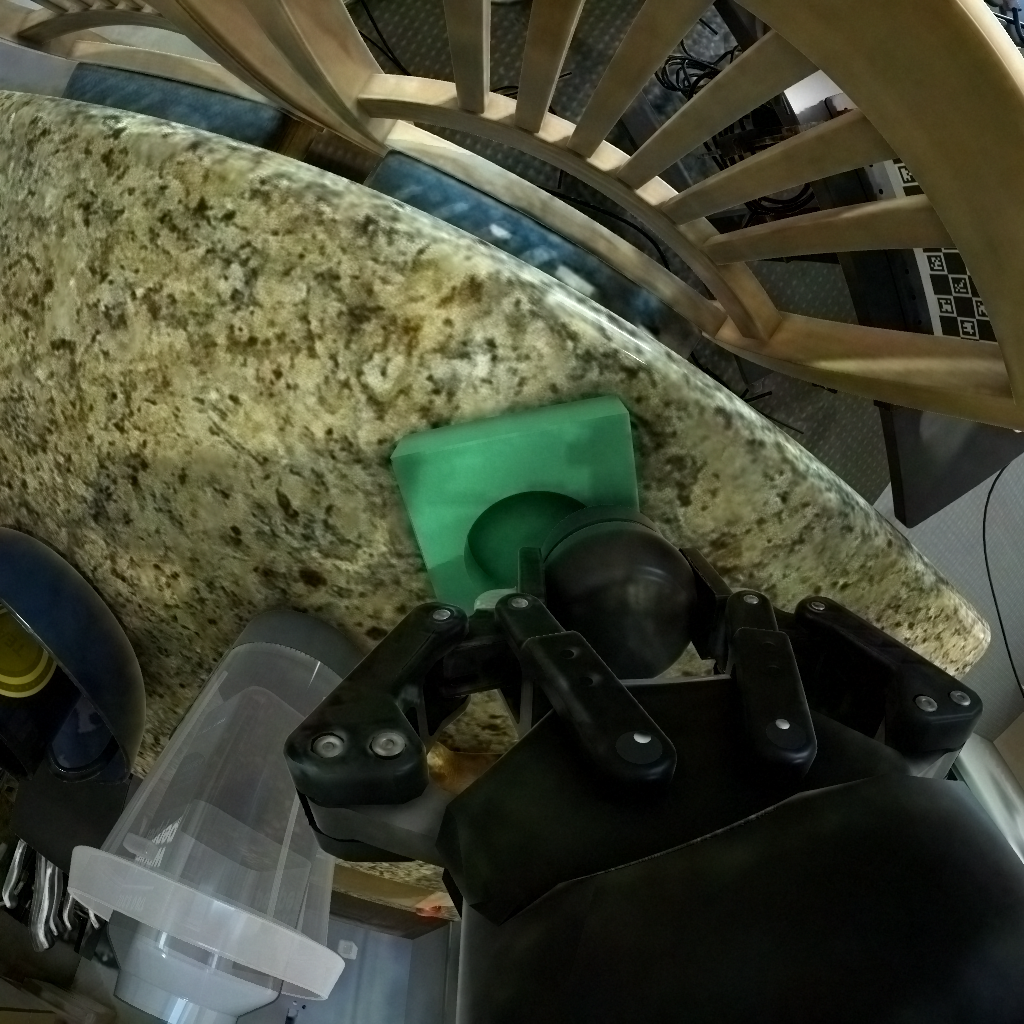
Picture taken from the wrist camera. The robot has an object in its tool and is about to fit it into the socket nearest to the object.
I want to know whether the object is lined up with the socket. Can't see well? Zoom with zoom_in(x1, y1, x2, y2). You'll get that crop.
zoom_in(310, 380, 790, 860)
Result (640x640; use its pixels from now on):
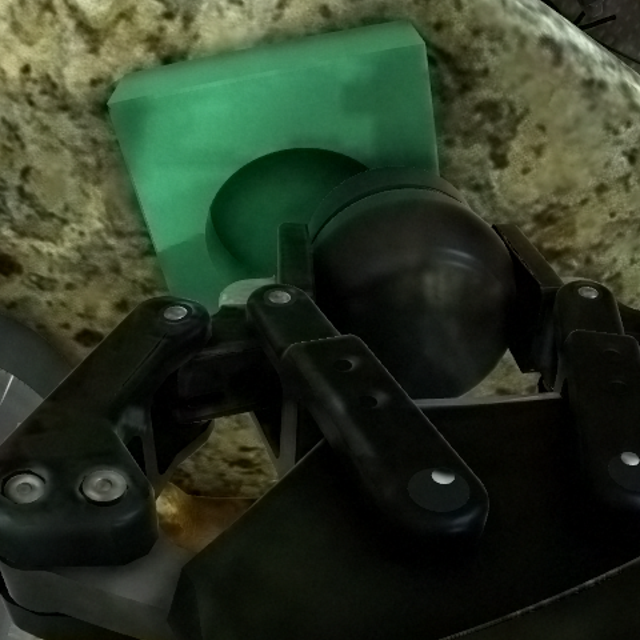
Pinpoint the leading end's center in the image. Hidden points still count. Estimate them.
x=391, y=246
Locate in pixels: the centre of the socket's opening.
x=303, y=237
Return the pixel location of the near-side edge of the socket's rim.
x=285, y=149
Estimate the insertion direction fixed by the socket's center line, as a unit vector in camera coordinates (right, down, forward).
[0.00, -0.47, 0.88]
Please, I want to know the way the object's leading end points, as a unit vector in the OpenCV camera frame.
[0.01, -0.39, 0.92]
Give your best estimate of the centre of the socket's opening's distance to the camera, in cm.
18.4 cm
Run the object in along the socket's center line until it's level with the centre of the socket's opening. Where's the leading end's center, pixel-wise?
x=388, y=237
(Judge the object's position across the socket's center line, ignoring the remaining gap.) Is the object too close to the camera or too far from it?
Too far
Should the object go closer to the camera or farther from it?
Closer
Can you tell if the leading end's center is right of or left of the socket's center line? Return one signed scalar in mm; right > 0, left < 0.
23
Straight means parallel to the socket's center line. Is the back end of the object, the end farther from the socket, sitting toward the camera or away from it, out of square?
Toward the camera
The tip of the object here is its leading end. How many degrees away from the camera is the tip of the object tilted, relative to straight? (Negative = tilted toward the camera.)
4.9°
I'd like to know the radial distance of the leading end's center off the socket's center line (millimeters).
23 mm
